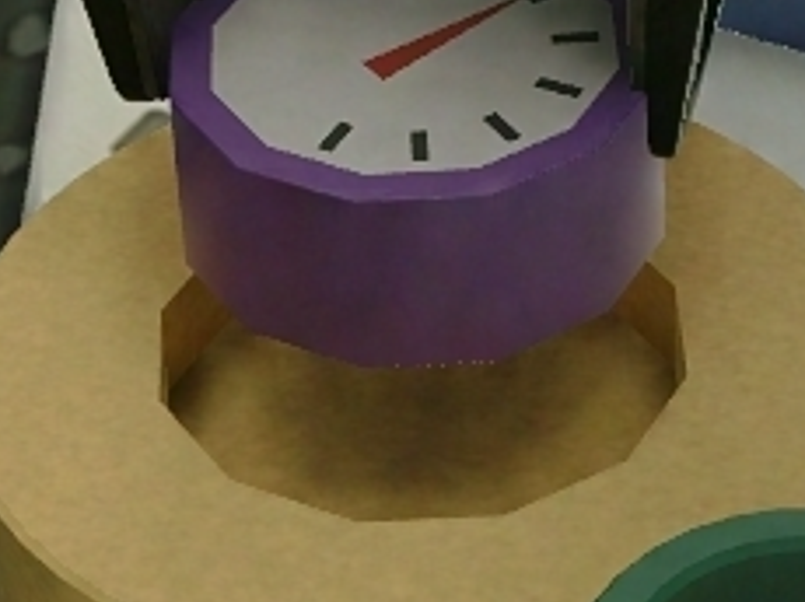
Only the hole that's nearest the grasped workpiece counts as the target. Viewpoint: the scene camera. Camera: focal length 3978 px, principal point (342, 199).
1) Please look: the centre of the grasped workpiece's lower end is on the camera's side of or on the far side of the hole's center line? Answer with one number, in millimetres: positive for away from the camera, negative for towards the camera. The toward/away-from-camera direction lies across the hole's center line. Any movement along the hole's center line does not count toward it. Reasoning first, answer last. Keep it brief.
Bottom at (422, 212), hole at (420, 342)
Gap along the axis ≈ 12.2 mm
Pushed straight in, it lands at (426, 309)
Its miss has a component of 32.9 px away from the camera
Scale that way ≈ 6.48 px/mm
Offset = 32.9 / 6.48 = 5.1 mm
Answer: 5.1
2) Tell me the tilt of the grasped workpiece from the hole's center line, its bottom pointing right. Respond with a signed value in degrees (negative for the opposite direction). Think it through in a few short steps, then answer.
Bottom at (422, 212)
20 mm back along its center line: (413, 47)
If it were straight, that would be at (415, 45)
The difference has a component of 2.3 px left
At about 10.62 px/mm, that's 2.3 / 10.62 = 0.2 mm
Its rear end leans asin(0.2 / 20) = 1° that way, so its bottom points right
Answer: 1
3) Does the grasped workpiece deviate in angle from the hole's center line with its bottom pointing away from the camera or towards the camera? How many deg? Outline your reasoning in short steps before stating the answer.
If it were straight, the grasped workpiece would be seen about 52° from end-on
It's seen about 51° from end-on
Its rear end leans 52 - 51 = 1° towards the camera, so its bottom points away from the camera
Answer: Away, 1°
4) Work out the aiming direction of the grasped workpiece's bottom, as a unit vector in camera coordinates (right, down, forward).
[0.05, 0.78, 0.62]
